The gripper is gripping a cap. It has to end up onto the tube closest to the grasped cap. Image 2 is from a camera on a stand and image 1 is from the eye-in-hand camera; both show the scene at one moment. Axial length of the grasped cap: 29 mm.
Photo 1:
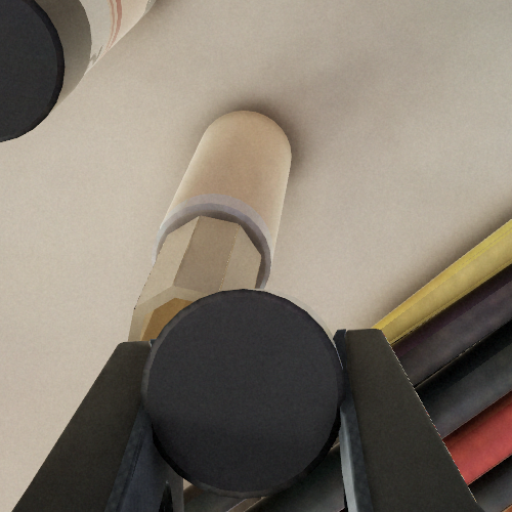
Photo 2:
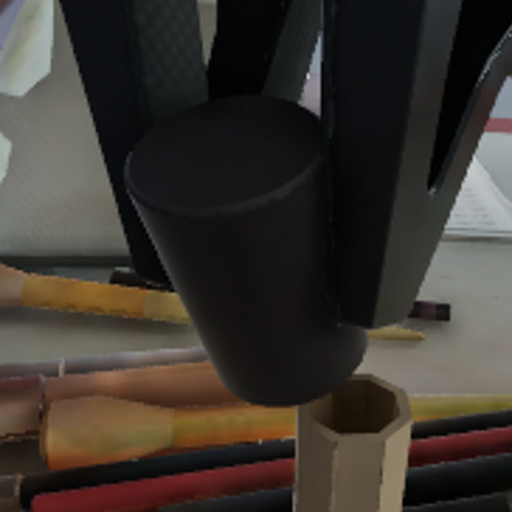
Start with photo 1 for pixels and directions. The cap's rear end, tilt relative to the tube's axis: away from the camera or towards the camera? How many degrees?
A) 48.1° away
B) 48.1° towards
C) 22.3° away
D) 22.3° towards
D
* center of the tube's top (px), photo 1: (184, 342)
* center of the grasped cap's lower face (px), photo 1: (259, 371)
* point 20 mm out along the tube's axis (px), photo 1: (156, 426)
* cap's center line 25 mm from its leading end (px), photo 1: (245, 389)
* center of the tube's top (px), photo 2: (355, 405)
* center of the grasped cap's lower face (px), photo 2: (293, 345)
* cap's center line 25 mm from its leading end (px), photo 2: (239, 181)
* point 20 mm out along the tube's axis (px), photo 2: (367, 252)
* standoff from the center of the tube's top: 5 mm
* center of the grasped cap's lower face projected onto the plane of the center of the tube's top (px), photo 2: (292, 378)
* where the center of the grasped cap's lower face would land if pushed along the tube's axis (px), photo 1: (262, 352)

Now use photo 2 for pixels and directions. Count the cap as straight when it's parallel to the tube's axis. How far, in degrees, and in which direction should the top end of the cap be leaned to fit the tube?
11.5° to the right

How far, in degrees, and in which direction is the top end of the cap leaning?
11.5° to the left

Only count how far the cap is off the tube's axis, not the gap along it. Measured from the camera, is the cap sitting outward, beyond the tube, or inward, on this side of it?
Outward

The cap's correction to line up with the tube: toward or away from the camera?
Toward
